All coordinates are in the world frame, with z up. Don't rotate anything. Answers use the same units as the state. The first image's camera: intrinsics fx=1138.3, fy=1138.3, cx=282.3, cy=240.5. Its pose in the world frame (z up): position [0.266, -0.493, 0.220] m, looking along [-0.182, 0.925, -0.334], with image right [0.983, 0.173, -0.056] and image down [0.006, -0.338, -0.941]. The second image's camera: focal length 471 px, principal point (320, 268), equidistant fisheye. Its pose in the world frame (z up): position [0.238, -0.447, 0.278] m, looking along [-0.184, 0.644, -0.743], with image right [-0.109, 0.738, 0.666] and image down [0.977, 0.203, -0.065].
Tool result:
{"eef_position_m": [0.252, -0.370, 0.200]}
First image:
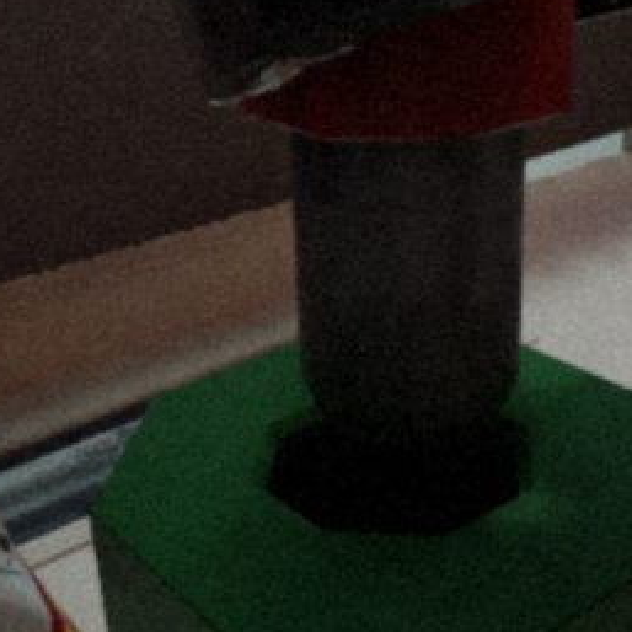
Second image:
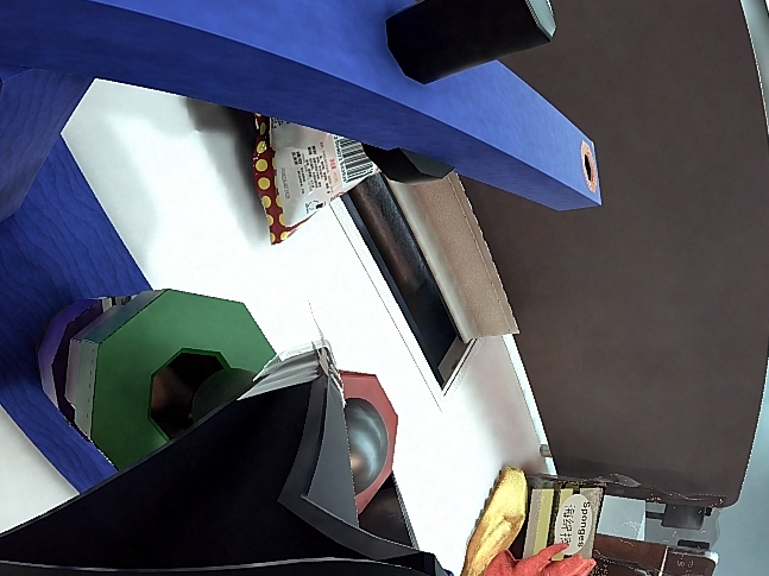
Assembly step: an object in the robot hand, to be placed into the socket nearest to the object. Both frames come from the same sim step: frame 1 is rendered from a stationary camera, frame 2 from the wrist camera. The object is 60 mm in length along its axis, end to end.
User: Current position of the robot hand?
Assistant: [0.252, -0.370, 0.200]
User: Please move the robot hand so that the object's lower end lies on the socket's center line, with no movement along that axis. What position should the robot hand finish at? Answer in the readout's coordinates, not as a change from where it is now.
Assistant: [0.250, -0.378, 0.200]
